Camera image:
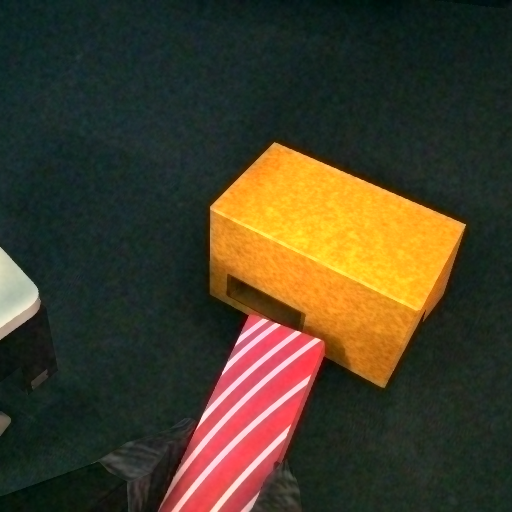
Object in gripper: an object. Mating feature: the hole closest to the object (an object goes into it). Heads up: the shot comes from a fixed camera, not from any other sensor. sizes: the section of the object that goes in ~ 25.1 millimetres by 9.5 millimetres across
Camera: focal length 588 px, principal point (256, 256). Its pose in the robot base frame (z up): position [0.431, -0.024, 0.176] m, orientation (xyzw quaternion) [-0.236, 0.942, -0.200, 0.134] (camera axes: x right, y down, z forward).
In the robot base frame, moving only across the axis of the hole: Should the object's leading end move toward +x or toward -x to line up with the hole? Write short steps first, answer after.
Move to the right ≈ -11.3 mm, along [-0.95, 0.11, -0.31]
Move further from the camera ≈ 6.2 mm, along [0.33, 0.31, -0.89]
x: -11.3 × -0.95 + 6.2 × 0.33 = 12.8 mm
So: +x
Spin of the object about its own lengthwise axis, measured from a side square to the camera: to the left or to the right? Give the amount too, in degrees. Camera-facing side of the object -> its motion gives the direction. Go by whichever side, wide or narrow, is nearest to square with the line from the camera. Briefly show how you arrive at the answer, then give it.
Across its leading end, its midline runs from (251, 318) to (326, 345)
Square to the camera, that would run from (251, 315) to (325, 348)
So it's rolled about 12° to the left
So: Left, 12 deg
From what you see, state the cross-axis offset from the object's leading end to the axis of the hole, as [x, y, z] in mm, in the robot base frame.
[12.7, 0.7, -2.0]
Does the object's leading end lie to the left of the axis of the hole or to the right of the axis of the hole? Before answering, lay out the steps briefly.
Leading end at (288, 331), hole at (264, 304)
Gap along the axis ≈ 6.8 mm
Pushed straight in, it lands at (298, 316)
Its miss has a component of 35.0 px to the right
Scale that way ≈ 3.1 px/mm
Offset = 35.0 / 3.1 = 11.3 mm
So: Right
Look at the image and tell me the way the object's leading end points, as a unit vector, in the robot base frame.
[0.13, -0.99, -0.10]
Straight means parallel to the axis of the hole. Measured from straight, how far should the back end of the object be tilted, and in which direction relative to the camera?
10°, toward the camera
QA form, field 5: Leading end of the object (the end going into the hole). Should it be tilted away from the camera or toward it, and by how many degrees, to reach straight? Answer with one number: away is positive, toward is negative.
10°
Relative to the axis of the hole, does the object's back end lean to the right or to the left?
Right
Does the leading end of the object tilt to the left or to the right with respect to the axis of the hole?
Left
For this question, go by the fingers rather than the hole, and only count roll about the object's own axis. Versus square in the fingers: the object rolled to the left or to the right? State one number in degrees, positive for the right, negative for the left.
3
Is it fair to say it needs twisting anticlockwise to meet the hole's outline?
No
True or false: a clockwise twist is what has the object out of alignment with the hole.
False
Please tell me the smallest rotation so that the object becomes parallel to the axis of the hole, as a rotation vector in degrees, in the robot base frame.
[13, 2, -7]
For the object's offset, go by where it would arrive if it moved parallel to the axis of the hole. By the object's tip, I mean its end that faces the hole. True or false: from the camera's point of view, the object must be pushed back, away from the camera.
True
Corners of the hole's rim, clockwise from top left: (231, 276), (301, 313), (297, 332), (230, 296)
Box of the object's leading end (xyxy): [249, 312, 326, 351]
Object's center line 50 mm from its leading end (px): (220, 488)
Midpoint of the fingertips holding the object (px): (237, 448)
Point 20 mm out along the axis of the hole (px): (231, 347)
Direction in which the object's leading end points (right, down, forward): [0.40, -0.80, 0.44]
